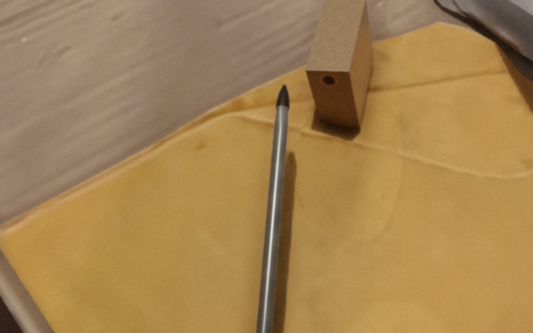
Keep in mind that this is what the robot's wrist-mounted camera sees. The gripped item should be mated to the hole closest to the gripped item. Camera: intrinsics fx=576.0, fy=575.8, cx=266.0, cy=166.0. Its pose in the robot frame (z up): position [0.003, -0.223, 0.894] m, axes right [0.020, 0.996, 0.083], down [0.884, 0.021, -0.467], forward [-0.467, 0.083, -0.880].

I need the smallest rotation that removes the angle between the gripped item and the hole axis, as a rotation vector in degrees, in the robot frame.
[-1, -4, -10]
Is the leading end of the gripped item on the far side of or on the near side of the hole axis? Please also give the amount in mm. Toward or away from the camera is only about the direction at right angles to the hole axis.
Near side, 5.7 mm
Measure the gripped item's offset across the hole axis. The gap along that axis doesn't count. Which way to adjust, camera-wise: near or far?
Far.
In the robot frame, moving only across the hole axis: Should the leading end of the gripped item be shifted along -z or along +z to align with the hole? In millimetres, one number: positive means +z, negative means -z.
-5.9
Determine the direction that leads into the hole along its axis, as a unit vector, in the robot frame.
[-0.96, 0.27, 0.00]
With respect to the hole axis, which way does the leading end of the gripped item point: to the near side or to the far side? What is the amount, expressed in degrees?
Near side, 4.3°
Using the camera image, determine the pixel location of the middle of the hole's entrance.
(328, 80)
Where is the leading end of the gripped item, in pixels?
(284, 85)
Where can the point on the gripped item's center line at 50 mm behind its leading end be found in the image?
(274, 209)
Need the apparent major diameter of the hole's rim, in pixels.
14 px
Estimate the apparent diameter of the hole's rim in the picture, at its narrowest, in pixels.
9 px
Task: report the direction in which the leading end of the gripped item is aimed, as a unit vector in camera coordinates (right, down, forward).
[0.08, -0.91, 0.40]
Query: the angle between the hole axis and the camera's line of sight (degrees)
52.1°
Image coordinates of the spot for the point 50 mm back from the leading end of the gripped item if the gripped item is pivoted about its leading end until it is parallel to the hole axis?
(250, 200)
